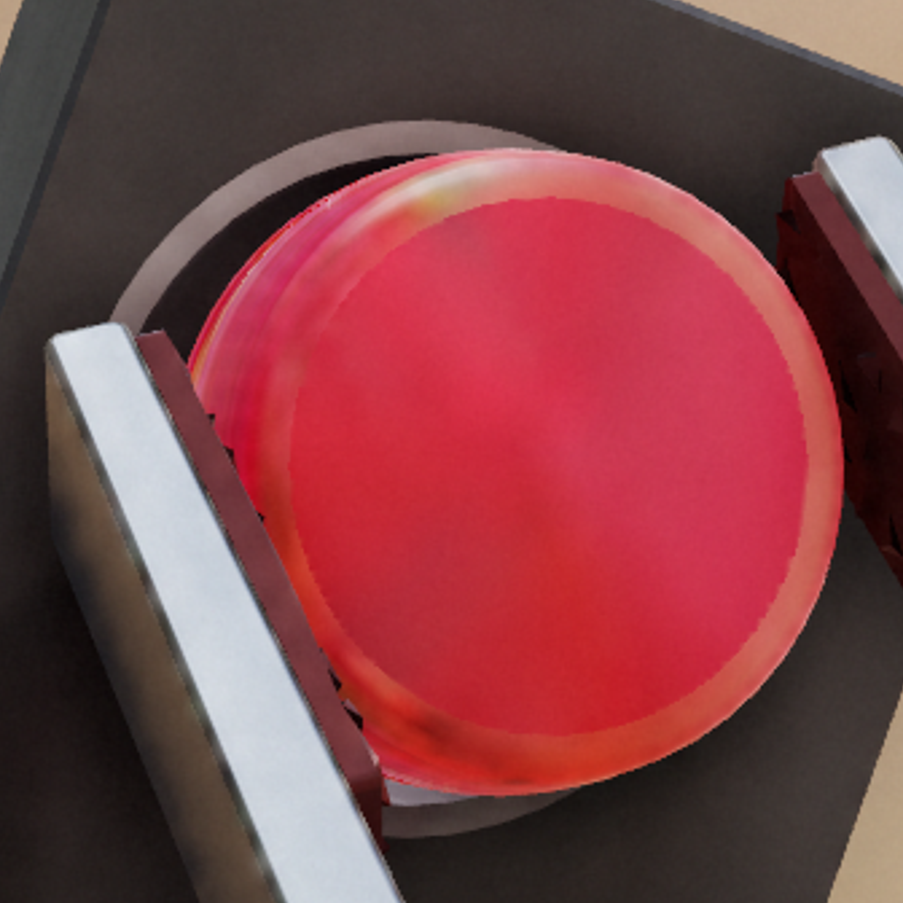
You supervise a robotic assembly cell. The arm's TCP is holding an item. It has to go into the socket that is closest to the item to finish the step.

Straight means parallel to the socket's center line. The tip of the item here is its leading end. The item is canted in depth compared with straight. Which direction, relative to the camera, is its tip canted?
Away from the camera
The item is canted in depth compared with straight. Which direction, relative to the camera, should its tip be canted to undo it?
Toward the camera
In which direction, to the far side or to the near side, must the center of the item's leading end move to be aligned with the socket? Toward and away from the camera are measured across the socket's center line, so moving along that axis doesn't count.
Near side
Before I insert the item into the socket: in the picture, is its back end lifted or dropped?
Lifted
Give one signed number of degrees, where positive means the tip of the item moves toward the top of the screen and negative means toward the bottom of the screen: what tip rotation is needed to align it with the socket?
6.6
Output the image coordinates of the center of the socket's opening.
x=419, y=481
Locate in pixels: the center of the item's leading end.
x=477, y=475
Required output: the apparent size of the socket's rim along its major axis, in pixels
655
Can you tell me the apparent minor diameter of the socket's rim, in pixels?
622
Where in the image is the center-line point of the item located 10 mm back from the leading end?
x=519, y=470
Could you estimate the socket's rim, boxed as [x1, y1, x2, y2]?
[100, 153, 729, 805]
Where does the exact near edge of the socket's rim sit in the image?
x=119, y=377
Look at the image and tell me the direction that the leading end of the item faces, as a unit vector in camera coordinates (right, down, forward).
[-0.21, 0.02, 0.98]
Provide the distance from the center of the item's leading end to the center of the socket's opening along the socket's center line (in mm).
3.6
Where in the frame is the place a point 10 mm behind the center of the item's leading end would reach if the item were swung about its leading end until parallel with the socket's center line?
x=524, y=491
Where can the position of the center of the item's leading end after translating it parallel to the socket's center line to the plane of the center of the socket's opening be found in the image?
x=461, y=469
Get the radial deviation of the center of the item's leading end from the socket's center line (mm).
2.9
